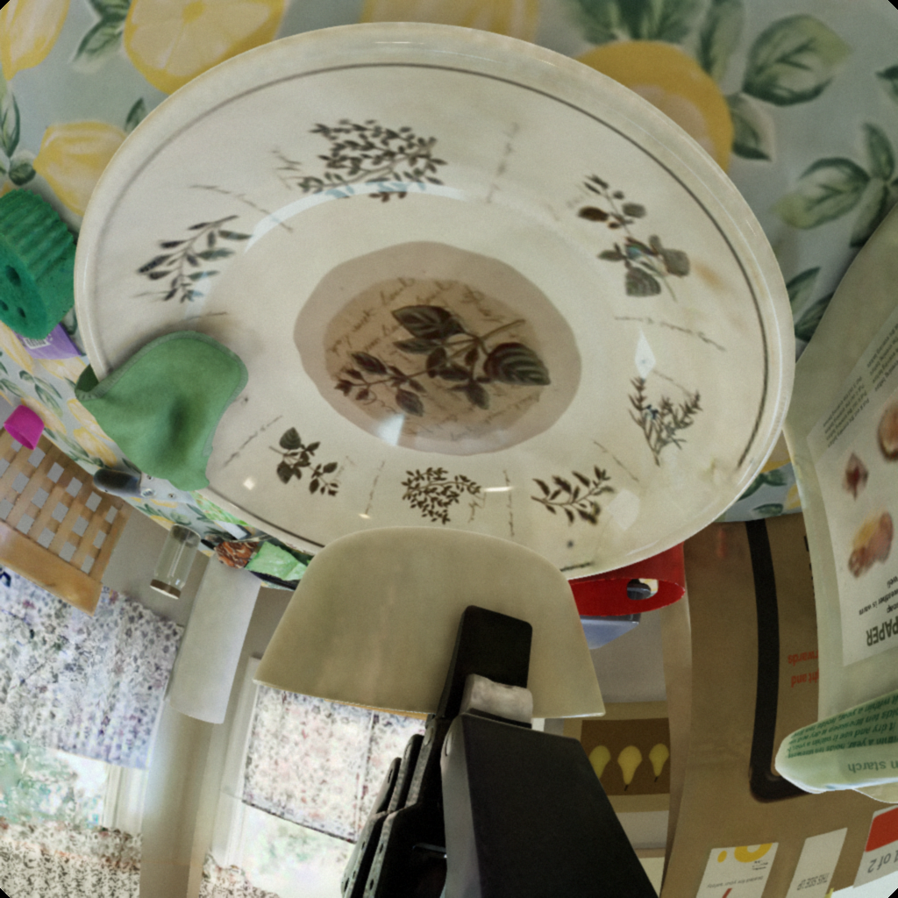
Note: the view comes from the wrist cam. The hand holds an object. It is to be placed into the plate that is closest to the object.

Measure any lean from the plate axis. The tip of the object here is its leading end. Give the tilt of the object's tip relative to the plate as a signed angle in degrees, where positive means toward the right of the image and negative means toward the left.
-3.0°
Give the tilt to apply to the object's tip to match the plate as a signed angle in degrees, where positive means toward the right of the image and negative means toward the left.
+3.0°
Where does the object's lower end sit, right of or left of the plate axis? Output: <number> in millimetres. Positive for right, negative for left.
+31
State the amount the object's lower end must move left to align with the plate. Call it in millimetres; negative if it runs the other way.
+31
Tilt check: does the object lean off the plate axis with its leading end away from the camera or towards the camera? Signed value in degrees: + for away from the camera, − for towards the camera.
+1.3
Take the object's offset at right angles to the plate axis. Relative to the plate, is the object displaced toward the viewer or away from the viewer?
Away from the viewer
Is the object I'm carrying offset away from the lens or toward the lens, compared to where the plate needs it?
It's offset away from the lens.
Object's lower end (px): [440, 570]
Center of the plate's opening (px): [393, 464]
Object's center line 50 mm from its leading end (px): [430, 677]
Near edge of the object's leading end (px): [458, 525]
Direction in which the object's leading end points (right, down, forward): [0.08, -0.81, 0.58]
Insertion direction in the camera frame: [0.14, -0.81, 0.56]
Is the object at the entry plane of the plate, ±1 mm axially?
No
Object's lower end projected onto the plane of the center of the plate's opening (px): [451, 504]
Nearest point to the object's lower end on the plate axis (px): [375, 536]
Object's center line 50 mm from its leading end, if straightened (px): [423, 676]
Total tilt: 3.2 degrees
